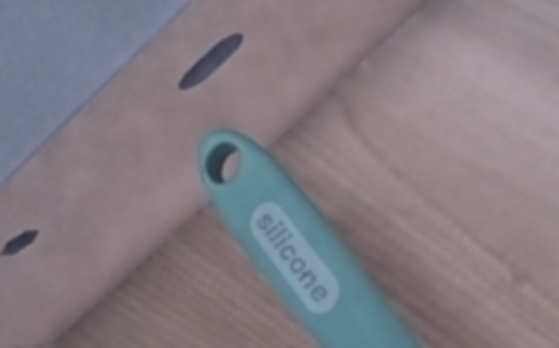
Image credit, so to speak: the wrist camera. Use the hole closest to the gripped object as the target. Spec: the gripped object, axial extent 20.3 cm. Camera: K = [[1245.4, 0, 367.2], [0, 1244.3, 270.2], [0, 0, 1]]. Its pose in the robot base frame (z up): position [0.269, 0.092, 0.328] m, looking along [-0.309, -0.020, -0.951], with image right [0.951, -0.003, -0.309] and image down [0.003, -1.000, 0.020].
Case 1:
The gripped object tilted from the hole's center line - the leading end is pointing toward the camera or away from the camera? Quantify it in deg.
Away, 15°
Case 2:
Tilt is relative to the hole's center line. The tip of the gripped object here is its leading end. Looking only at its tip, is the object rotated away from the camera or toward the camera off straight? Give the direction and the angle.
Away from the camera, 15°
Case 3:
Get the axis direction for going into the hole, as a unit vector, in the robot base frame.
[-0.63, 0.78, 0.00]
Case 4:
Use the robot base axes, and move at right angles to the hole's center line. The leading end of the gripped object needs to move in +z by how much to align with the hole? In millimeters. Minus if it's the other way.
-7.3
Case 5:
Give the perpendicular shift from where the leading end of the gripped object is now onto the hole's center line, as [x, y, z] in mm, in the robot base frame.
[5.6, 4.5, -7.3]
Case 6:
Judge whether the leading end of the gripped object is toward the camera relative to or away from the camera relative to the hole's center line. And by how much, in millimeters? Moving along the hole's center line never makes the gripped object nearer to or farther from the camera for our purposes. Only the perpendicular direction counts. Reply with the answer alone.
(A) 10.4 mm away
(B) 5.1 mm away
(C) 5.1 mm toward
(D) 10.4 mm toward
C
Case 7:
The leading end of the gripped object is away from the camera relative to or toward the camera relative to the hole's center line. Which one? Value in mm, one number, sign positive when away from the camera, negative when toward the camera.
-5.1
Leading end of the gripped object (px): (208,137)
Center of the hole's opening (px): (211,61)
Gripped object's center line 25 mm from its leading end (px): (281,231)
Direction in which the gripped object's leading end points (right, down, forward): [-0.57, -0.70, 0.43]
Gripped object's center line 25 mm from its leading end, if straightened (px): (288,243)
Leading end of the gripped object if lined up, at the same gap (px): (252,116)
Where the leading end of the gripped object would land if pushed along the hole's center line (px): (166,82)
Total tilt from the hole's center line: 16°
